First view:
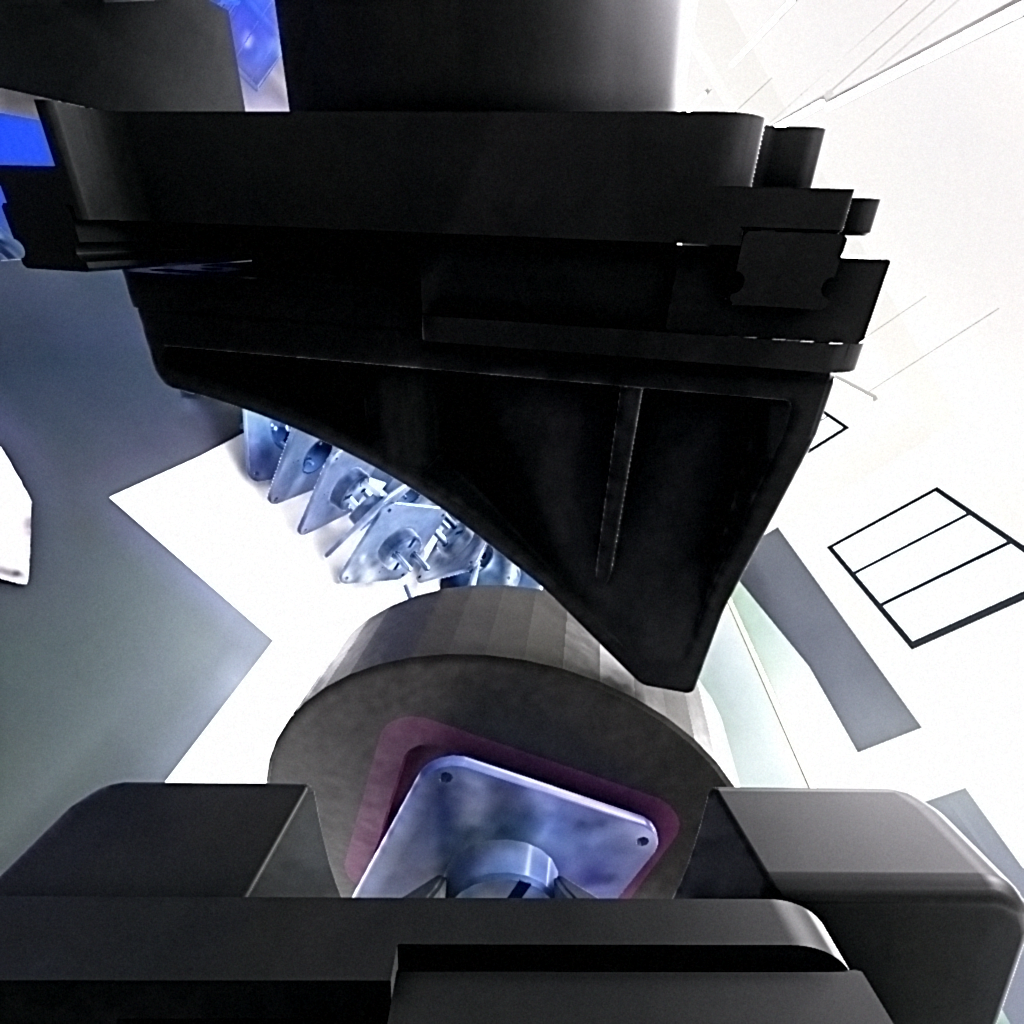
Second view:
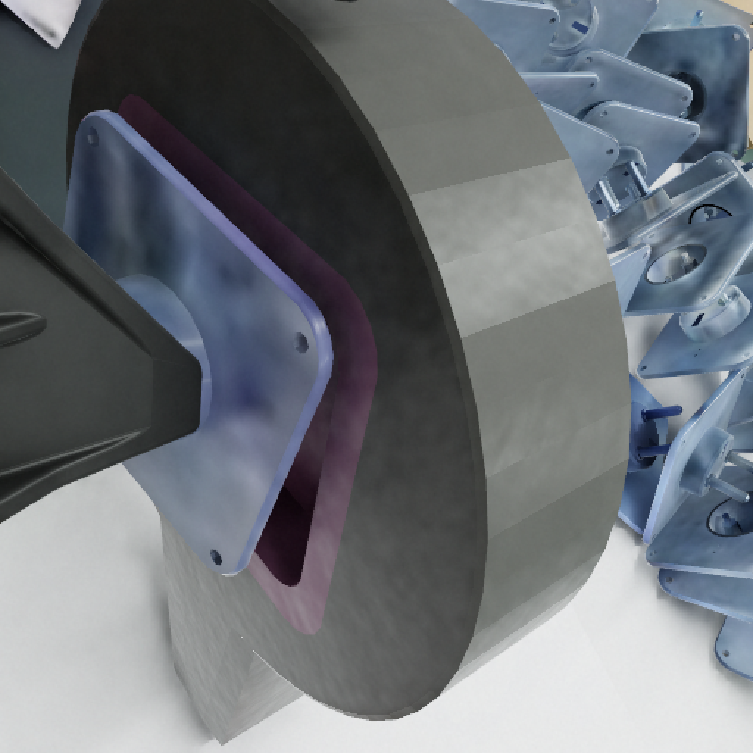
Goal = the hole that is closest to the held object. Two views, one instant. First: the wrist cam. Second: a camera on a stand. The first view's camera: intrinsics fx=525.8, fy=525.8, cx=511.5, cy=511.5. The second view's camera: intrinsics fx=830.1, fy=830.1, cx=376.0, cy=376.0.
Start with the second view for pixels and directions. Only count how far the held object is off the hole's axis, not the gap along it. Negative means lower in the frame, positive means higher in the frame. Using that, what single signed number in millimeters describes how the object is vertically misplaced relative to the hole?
+6.1 mm
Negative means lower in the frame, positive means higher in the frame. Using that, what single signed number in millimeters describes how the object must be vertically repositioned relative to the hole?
-6.1 mm
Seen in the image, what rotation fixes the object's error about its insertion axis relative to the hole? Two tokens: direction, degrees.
anticlockwise 8
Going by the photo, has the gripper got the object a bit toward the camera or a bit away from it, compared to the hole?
A bit toward the camera, 6.6 mm.
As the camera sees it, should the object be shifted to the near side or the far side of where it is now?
the far side
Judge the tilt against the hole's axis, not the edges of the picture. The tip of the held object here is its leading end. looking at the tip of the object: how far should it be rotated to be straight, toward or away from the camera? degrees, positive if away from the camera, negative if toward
-10°
